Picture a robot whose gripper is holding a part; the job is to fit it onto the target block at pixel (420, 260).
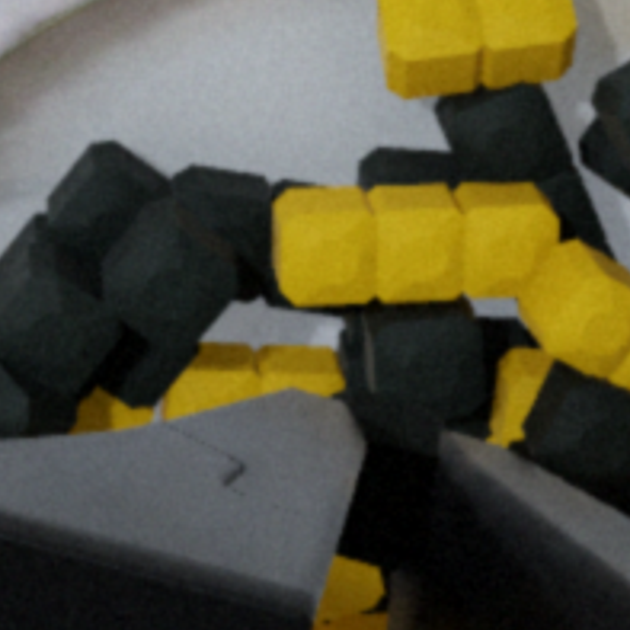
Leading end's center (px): [374, 455]
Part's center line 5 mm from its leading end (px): [373, 492]
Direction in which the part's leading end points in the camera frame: [0.02, -0.37, 0.93]
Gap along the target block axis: 34.6 mm
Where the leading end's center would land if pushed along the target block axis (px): [316, 261]
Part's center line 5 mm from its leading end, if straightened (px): [384, 488]
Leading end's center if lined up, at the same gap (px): [496, 452]

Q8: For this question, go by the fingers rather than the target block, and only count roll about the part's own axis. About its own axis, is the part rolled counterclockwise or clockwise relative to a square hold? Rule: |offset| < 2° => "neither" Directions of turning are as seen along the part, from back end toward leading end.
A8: neither

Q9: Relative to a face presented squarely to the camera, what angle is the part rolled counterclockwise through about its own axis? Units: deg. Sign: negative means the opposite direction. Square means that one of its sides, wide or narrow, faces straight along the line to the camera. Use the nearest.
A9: -16.7

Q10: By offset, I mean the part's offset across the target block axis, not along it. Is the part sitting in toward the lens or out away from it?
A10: in

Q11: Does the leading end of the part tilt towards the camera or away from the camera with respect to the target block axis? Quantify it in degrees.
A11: Towards, 0.1°
